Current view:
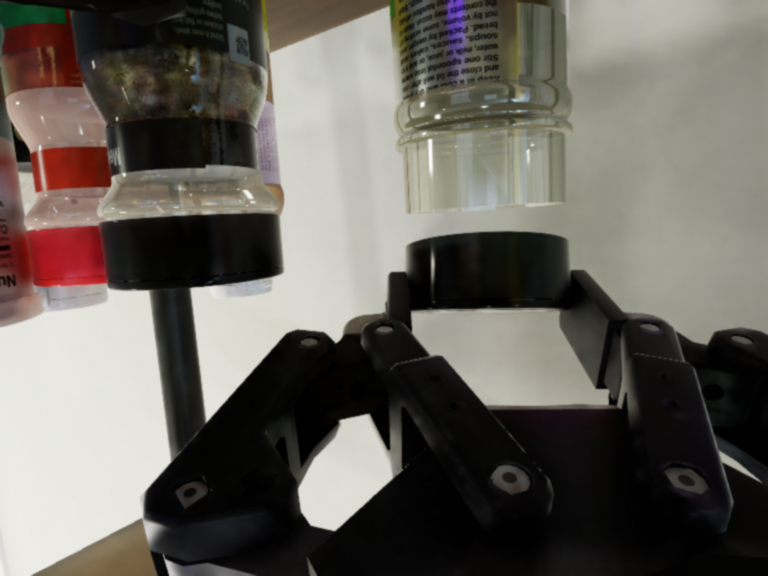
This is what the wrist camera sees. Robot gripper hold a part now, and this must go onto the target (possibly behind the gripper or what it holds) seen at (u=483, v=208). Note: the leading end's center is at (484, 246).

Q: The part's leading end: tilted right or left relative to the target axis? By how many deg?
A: 1 degree right
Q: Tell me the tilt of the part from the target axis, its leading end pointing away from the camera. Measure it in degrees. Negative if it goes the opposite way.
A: 12
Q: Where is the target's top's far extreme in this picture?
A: (483, 210)
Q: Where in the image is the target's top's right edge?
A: (561, 203)
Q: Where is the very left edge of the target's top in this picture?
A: (410, 213)
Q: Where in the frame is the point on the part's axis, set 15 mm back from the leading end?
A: (485, 290)
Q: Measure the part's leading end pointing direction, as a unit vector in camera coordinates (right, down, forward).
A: [-0.01, -1.00, 0.08]
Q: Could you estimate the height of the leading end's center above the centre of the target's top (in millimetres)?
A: 12.6
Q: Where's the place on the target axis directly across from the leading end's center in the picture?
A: (485, 247)
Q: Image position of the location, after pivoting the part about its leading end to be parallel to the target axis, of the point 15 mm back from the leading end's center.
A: (485, 290)
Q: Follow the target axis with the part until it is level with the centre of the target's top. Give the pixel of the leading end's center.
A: (482, 209)
